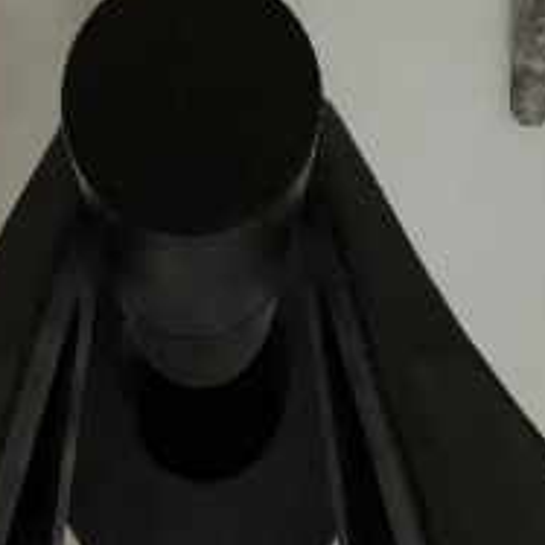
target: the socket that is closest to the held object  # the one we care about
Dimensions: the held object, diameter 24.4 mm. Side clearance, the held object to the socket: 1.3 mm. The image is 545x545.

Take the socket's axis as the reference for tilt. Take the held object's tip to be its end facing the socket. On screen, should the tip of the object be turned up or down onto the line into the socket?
down

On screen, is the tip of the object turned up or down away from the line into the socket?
up

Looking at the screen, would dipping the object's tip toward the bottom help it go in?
Yes

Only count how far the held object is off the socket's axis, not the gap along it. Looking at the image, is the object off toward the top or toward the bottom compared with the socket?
It's off toward the top of the image.
